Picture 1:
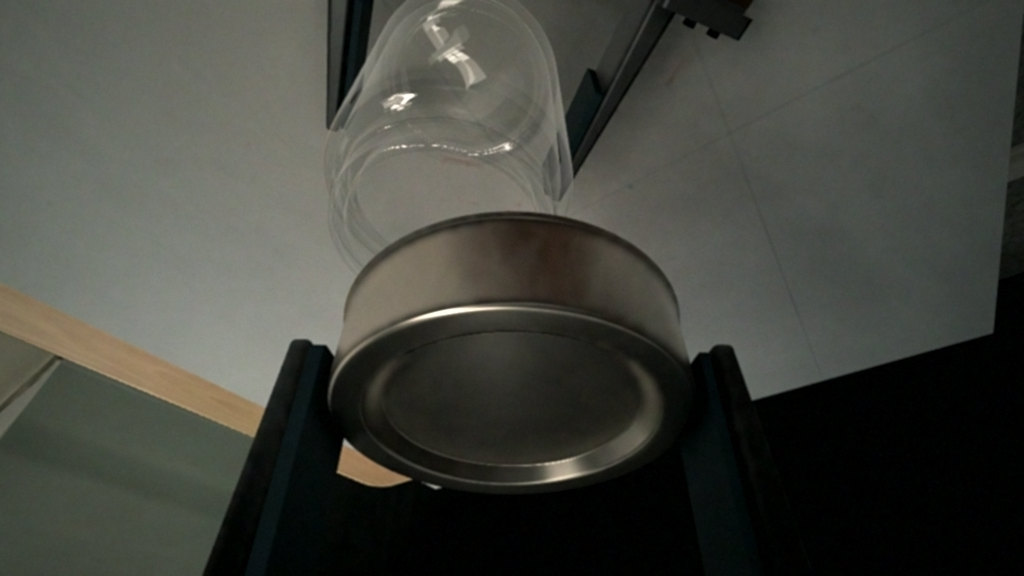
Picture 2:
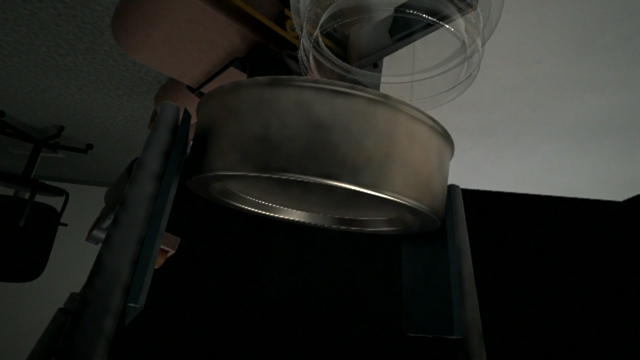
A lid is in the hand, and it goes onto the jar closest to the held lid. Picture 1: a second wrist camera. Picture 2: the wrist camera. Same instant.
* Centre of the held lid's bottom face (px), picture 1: (511, 342)
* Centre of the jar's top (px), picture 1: (442, 242)
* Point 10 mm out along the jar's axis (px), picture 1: (438, 267)
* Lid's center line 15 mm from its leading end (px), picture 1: (511, 400)
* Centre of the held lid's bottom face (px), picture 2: (323, 144)
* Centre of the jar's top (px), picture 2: (384, 75)
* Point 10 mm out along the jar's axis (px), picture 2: (381, 100)
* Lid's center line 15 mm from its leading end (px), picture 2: (315, 192)
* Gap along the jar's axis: 32.4 mm
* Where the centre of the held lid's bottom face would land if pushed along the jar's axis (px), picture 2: (338, 52)
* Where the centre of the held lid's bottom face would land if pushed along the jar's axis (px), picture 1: (511, 247)
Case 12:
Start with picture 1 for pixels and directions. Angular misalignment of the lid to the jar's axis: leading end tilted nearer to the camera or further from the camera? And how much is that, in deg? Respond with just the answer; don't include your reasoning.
Further, 1 degree
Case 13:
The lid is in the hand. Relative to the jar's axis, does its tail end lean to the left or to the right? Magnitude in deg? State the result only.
0 degrees
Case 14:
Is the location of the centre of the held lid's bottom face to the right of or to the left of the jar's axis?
Right
